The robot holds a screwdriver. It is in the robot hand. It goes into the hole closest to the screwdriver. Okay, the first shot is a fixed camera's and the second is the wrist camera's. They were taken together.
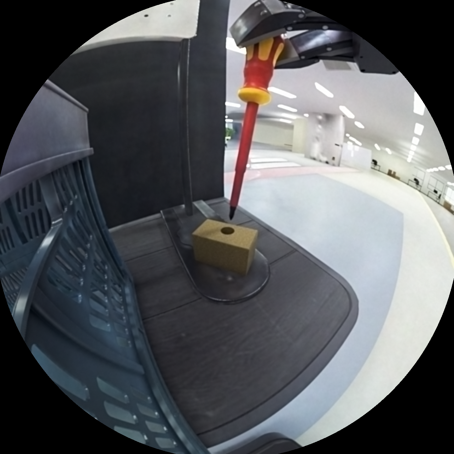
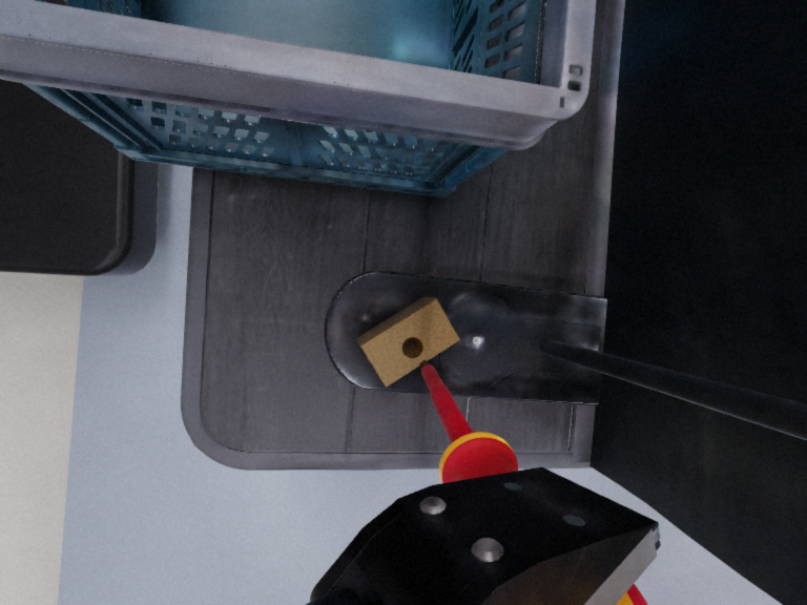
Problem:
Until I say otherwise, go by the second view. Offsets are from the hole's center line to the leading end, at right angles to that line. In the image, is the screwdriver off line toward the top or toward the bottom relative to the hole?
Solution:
Toward the bottom

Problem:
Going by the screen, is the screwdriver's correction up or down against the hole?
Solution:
The correction is up on the screen.

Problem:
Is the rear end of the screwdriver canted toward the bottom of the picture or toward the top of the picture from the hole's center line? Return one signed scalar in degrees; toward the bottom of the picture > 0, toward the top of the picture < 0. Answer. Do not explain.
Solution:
8.3

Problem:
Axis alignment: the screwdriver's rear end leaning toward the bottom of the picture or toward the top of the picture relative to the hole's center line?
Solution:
Down

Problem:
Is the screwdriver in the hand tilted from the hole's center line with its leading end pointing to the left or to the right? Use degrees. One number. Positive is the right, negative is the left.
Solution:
4.1

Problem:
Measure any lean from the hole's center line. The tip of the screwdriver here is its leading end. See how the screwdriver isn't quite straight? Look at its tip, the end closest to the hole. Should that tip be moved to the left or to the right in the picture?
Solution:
Left

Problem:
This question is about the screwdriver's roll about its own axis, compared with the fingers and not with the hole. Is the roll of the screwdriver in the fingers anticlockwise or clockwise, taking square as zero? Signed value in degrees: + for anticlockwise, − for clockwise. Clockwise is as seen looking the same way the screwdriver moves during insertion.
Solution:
22.8
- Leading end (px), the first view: x=230, y=219
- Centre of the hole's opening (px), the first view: x=227, y=230
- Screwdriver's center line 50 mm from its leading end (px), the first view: x=241, y=166
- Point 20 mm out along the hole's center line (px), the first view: x=227, y=210
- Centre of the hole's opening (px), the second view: x=412, y=347
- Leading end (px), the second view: x=423, y=361
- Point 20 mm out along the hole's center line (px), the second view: x=420, y=353
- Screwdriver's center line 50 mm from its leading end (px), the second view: x=440, y=396
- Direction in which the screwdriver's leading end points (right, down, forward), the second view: [-0.12, -0.19, 0.97]
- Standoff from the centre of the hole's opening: 6.3 mm
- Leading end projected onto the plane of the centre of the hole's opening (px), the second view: x=420, y=359
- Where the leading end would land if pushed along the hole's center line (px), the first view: x=230, y=225
